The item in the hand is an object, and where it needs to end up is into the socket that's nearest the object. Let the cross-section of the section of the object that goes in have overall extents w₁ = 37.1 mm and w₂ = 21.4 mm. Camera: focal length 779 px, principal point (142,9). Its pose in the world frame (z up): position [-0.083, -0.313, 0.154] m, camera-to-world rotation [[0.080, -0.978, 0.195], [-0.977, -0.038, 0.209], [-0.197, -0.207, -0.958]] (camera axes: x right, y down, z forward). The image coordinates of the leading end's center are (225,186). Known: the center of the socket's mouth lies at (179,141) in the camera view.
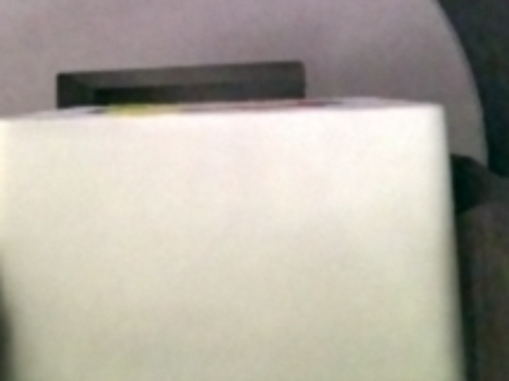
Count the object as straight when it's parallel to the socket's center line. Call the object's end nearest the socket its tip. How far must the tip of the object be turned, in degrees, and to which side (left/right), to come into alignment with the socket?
5 degrees, right

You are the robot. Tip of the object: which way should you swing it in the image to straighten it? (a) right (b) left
a

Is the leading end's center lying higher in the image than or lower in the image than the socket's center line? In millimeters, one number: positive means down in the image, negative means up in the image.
+6

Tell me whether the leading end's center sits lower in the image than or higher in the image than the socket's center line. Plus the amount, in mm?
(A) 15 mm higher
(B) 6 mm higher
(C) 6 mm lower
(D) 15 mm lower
C

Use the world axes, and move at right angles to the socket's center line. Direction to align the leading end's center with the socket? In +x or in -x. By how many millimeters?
6 mm +x

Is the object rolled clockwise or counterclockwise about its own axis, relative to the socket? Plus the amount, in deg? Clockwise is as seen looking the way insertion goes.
0 degrees

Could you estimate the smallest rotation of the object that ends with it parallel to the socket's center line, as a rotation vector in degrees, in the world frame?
[-5, 7, 0]

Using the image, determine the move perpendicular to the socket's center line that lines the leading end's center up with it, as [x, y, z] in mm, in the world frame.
[5.6, 8.9, 0.0]

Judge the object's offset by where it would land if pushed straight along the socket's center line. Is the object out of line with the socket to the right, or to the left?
right

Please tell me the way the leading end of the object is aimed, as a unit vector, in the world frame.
[0.12, 0.09, -0.99]

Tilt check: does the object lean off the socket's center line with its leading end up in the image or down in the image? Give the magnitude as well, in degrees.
7 degrees up

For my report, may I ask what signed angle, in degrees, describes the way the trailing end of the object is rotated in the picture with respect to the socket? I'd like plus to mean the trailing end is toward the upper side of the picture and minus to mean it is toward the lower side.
-7°

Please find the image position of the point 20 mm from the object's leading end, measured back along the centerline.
(223,214)

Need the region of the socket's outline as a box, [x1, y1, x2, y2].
[56, 59, 315, 221]

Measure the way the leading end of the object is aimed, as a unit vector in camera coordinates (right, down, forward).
[0.12, 0.09, 0.99]

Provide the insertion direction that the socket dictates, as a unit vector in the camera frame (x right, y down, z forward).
[0.20, 0.21, 0.96]

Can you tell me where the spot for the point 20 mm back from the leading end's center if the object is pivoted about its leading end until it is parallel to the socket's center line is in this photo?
(205,188)

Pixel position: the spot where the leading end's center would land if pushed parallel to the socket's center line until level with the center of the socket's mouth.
(236,184)
